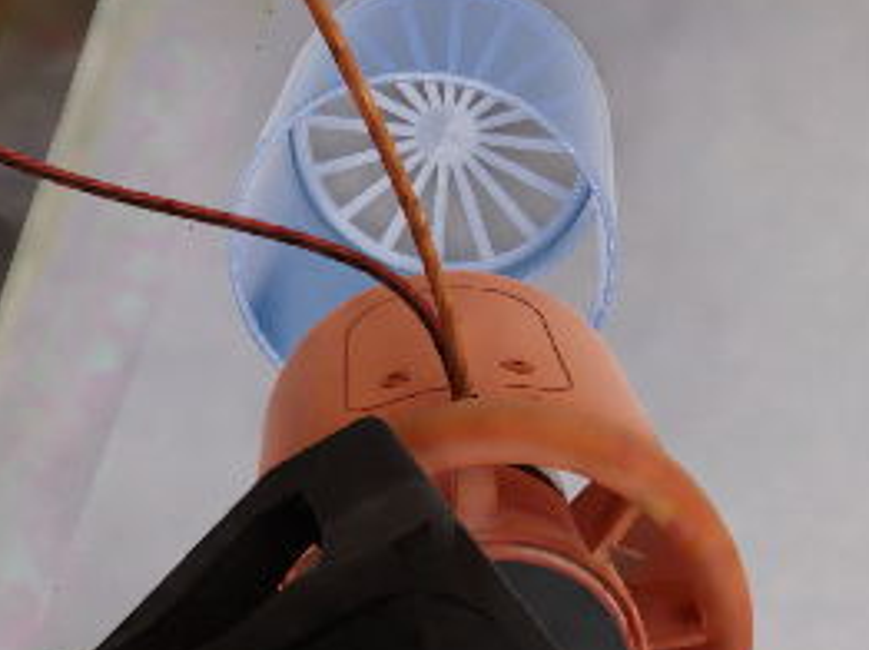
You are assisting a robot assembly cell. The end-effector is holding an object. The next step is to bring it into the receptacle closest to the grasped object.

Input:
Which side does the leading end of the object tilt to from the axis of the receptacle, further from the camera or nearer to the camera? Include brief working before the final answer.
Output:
Leading end at (450, 446)
20 mm back along its center line: (463, 514)
If it were straight, that would be at (440, 525)
The difference has a component of 13.6 px nearer to the camera
At about 6.93 px/mm, that's 13.6 / 6.93 = 2.0 mm
Its rear end leans asin(2.0 / 20) = 6° that way, so its leading end points further from the camera
=> further
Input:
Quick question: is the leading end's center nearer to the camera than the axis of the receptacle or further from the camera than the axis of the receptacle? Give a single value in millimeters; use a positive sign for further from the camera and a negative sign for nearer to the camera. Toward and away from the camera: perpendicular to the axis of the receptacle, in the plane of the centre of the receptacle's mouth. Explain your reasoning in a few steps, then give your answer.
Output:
Leading end at (450, 446), receptacle at (422, 262)
Gap along the axis ≈ 30.6 mm
Pushed straight in, it lands at (463, 344)
Its miss has a component of 73.8 px further from the camera
Scale that way ≈ 6.31 px/mm
Offset = 73.8 / 6.31 = 11.7 mm
=> +11.7
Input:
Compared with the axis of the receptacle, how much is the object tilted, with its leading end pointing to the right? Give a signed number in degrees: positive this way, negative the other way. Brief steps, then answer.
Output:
Leading end at (450, 446)
20 mm back along its center line: (463, 514)
If it were straight, that would be at (440, 525)
The difference has a component of 20.6 px to the right
At about 8.14 px/mm, that's 20.6 / 8.14 = 2.5 mm
Its rear end leans asin(2.5 / 20) = 7° that way, so its leading end points to the left
=> -7
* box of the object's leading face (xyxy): [262, 268, 634, 608]
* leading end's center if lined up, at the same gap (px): (405, 359)
